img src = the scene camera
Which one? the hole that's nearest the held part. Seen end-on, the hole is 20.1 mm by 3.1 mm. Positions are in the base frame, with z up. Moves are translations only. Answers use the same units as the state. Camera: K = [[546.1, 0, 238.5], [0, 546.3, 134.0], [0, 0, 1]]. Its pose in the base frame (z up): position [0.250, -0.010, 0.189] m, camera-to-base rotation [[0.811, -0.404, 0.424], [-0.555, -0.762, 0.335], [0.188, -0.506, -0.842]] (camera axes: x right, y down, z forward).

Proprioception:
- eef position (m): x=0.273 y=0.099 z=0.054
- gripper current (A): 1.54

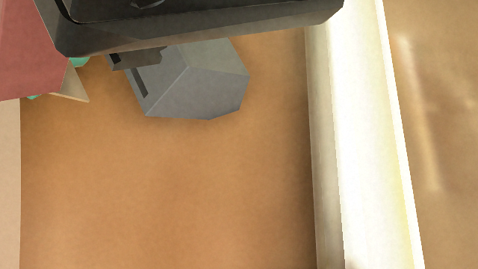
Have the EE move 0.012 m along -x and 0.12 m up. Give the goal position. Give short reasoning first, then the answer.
Now at x=0.273 y=0.099 z=0.054
Move by x=-0.012 y=0.000 z=0.120
x: 0.273 - 0.012 = 0.261
y: 0.099 + 0.000 = 0.099
z: 0.054 + 0.120 = 0.174
Answer: x=0.261 y=0.099 z=0.174

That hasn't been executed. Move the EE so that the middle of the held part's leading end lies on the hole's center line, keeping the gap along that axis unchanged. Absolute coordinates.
x=0.276 y=0.101 z=0.058
